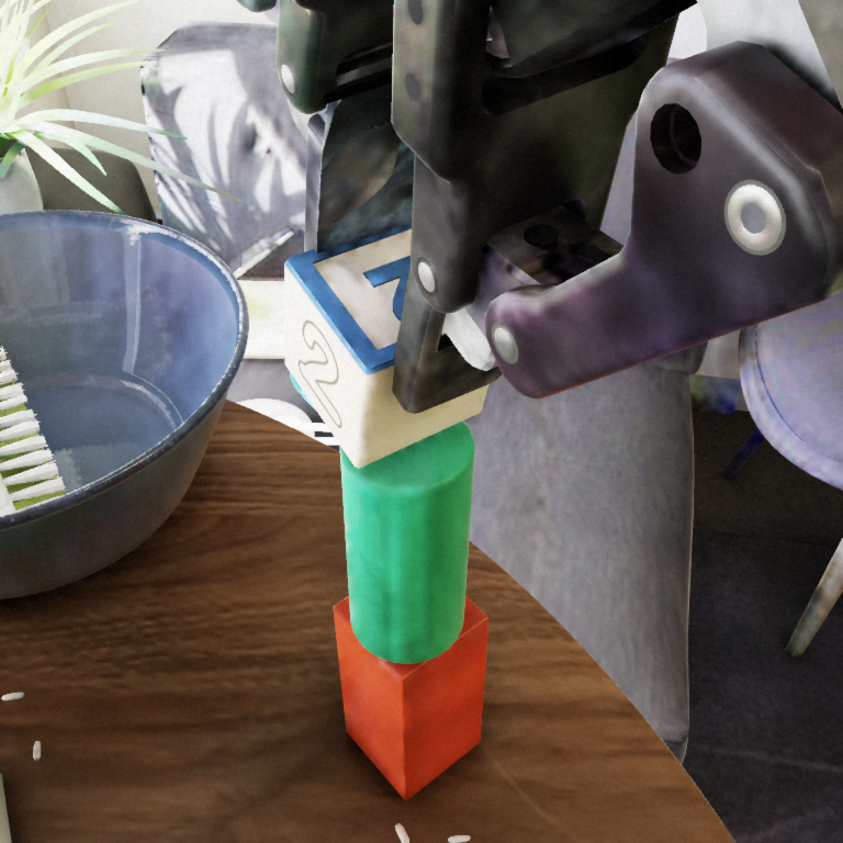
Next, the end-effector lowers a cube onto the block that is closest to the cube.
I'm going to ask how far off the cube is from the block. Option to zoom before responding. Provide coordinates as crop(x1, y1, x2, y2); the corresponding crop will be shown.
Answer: crop(200, 240, 540, 580)
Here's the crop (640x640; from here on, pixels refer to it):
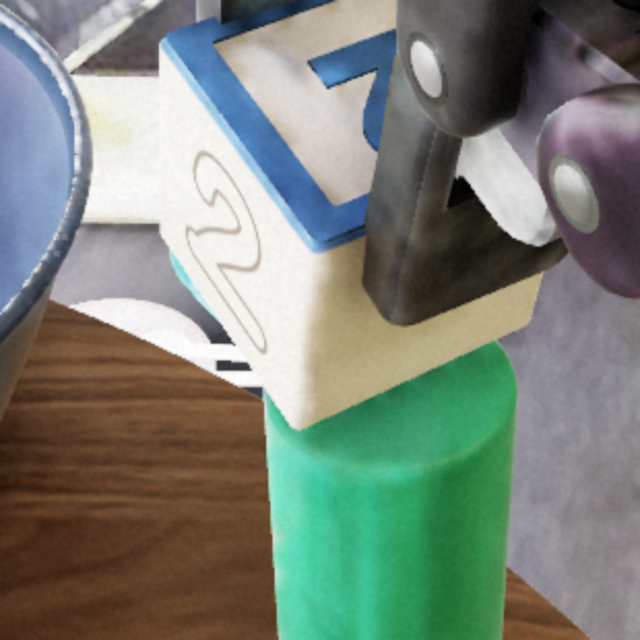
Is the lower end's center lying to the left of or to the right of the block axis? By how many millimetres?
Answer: left, 4.8 mm
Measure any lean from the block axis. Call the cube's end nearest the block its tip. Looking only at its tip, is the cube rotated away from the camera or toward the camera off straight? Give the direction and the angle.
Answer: Away from the camera, 12°
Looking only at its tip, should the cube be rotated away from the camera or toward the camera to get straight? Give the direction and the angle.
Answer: Toward the camera, 12°
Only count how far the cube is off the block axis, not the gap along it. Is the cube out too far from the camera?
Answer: Yes
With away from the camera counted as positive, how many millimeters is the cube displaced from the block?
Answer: 6.9 mm
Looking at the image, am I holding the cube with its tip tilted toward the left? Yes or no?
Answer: Yes
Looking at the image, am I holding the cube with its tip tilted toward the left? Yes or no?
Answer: Yes
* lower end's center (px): x=343, y=280
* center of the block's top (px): x=390, y=379
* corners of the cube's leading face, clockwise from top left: x=156, y=233, x=387, y=142, x=532, y=326, x=294, y=436
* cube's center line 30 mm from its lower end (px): x=368, y=91
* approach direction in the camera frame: [0.00, 0.75, 0.67]
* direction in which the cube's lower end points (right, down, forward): [-0.11, 0.59, 0.80]
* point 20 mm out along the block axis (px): x=387, y=238
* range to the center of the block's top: 20.0 cm
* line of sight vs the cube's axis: 38°
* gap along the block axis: 8.8 mm
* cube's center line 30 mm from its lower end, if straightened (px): x=334, y=49
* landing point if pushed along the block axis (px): x=346, y=338
